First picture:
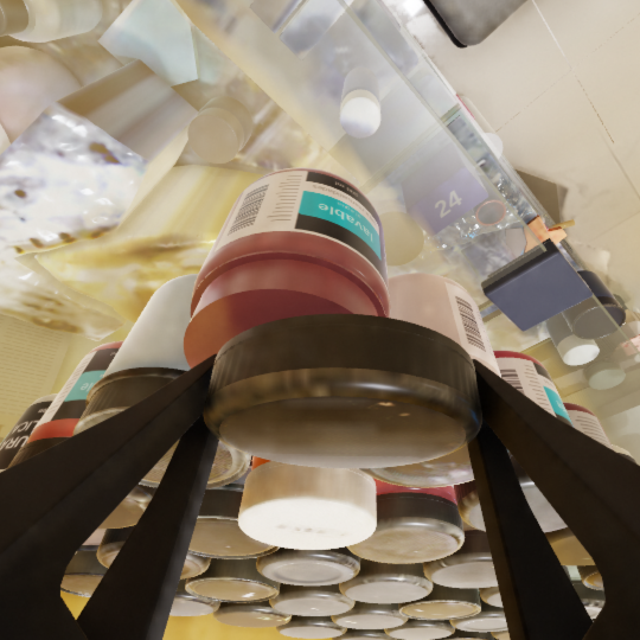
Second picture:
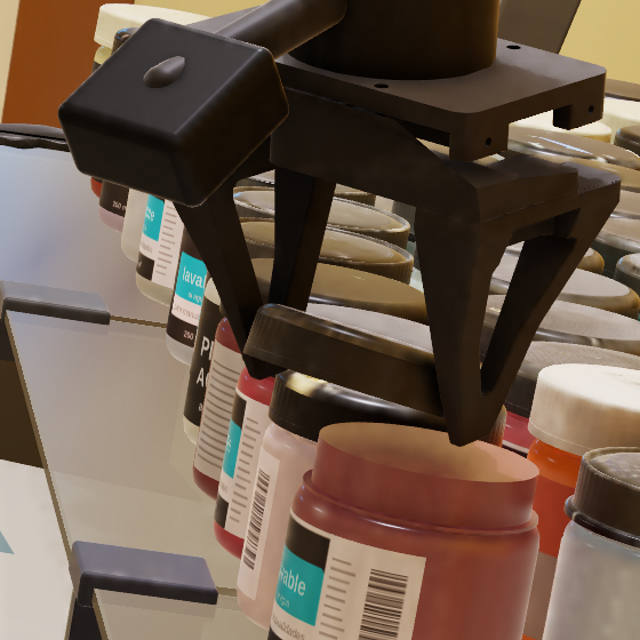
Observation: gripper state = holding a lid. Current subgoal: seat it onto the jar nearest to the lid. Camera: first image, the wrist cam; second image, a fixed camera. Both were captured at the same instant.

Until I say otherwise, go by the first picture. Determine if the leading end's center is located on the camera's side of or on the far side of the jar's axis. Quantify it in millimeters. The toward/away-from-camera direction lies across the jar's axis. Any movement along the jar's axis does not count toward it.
Camera's side, 10 mm
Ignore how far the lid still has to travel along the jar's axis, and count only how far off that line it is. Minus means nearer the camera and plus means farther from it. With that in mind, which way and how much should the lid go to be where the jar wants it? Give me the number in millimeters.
+10 mm
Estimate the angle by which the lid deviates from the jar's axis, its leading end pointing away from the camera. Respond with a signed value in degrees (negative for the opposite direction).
-12
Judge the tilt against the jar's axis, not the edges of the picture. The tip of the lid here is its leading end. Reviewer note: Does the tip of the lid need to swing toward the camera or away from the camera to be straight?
The tip needs to swing 12° away from the camera.
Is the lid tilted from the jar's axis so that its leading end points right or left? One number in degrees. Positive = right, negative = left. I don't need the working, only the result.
-1
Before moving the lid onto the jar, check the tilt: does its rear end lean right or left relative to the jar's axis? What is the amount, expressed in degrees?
Right, 1°
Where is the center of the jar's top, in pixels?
(284, 361)
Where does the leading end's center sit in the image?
(345, 381)
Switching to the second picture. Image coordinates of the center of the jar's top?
(429, 451)
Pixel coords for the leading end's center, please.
(363, 390)
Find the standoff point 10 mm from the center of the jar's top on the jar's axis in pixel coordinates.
(435, 416)
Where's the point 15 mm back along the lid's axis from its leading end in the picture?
(380, 338)
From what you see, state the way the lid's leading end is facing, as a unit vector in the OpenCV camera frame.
[-0.30, 0.95, 0.03]
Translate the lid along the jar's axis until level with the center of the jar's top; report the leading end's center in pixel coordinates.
(355, 434)
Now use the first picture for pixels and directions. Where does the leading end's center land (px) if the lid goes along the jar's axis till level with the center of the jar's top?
(346, 345)
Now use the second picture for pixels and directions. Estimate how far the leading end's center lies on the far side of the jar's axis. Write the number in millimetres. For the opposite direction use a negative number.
4
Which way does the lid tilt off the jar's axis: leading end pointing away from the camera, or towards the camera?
Towards
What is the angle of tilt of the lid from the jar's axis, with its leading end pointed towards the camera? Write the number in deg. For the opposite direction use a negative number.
10
